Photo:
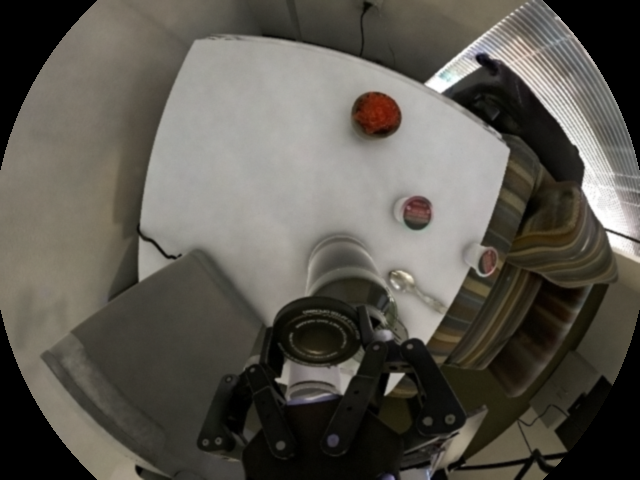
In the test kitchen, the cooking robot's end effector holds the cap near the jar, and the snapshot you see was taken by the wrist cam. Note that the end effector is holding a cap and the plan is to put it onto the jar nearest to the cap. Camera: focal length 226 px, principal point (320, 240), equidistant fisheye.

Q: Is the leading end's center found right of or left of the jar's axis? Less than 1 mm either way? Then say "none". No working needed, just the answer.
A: Left
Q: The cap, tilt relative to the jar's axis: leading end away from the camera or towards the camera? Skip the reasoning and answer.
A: Towards
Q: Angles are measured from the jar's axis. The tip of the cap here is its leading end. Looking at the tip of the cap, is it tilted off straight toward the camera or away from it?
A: Toward
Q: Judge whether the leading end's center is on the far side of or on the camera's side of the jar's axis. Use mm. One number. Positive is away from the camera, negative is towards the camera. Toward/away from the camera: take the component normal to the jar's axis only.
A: -18
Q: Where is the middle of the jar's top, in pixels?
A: (354, 342)
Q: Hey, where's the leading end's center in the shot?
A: (318, 331)
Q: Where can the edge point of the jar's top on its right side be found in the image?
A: (391, 337)
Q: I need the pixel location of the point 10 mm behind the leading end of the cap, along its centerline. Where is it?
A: (317, 341)
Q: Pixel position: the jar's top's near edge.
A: (353, 311)
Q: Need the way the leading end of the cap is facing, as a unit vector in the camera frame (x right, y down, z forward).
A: [0.01, -0.36, 0.93]
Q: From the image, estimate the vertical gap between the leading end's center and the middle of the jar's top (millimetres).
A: 5
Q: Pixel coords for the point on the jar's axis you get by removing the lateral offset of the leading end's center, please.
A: (355, 346)
